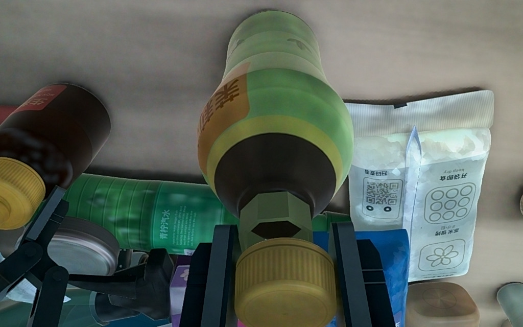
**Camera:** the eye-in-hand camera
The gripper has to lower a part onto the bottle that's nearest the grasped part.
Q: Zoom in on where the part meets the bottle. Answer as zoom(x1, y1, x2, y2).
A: zoom(170, 170, 320, 320)
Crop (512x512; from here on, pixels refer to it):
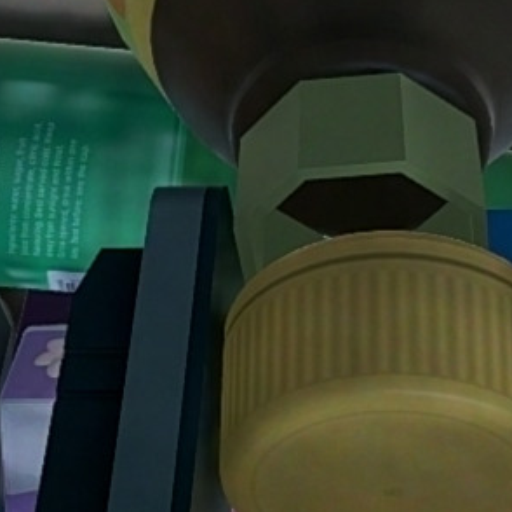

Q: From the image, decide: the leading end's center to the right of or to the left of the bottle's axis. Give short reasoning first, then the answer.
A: Leading end at (390, 333), bottle at (364, 256)
Gap along the axis ≈ 7.0 mm
Pushed straight on, it lands at (388, 277)
Its miss has a component of 22.7 px right
Scale that way ≈ 10.05 px/mm
Offset = 22.7 / 10.05 = 2.3 mm
Final answer: Right

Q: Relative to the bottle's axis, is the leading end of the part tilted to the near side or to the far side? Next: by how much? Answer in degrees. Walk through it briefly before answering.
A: If it were straight, the part would be seen about 50° from end-on
It's seen about 54° from end-on
Its rear end leans 54 - 50 = 4° to the far side, so its leading end points to the near side
Final answer: Near side, 4°

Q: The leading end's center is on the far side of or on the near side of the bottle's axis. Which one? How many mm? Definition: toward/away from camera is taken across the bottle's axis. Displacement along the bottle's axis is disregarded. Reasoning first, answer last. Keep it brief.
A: Leading end at (390, 333), bottle at (364, 256)
Gap along the axis ≈ 7.0 mm
Pushed straight on, it lands at (388, 277)
Its miss has a component of 22.0 px to the far side
Scale that way ≈ 7.01 px/mm
Offset = 22.0 / 7.01 = 3.1 mm
Final answer: Far side, 3.1 mm

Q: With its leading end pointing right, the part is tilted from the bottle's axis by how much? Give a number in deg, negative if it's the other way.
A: 1

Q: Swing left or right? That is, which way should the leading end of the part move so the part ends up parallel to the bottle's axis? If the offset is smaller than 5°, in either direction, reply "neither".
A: neither

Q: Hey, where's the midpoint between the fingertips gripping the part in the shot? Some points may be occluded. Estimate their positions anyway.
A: (389, 286)

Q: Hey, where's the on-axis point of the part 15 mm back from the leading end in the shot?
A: (393, 477)

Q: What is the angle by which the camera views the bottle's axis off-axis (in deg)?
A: 47°

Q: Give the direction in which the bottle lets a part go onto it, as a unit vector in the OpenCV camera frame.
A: [0.01, -0.57, 0.82]

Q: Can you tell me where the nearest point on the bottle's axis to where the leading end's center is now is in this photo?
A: (366, 311)

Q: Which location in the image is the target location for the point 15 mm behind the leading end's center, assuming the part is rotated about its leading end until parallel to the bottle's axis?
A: (396, 470)
